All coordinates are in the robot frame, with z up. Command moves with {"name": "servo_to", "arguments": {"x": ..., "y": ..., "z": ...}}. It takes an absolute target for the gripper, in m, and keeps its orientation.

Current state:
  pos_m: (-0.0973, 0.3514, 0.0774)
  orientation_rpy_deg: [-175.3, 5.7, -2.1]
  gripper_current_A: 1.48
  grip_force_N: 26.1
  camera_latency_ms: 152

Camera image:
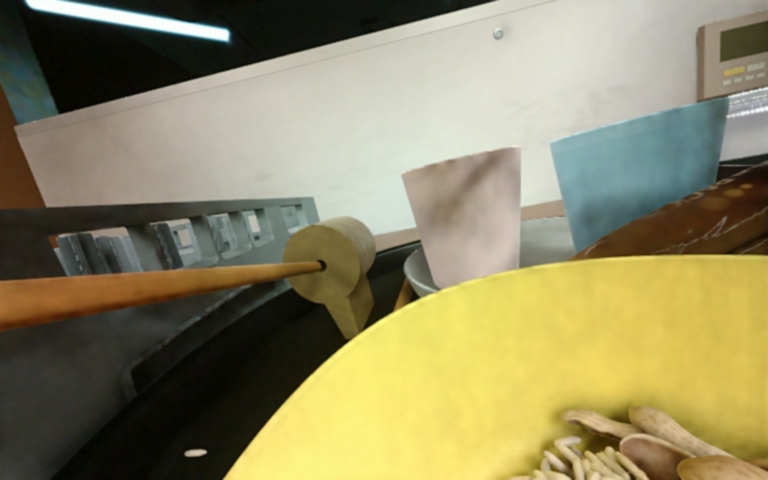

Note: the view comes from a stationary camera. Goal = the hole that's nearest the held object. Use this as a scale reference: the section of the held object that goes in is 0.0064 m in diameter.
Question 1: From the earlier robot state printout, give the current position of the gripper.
(-0.0973, 0.3514, 0.0774)
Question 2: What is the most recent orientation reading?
[-175.3, 5.7, -2.1]
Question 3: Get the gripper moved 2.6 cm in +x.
{"name": "servo_to", "arguments": {"x": -0.0713, "y": 0.3514, "z": 0.0774}}
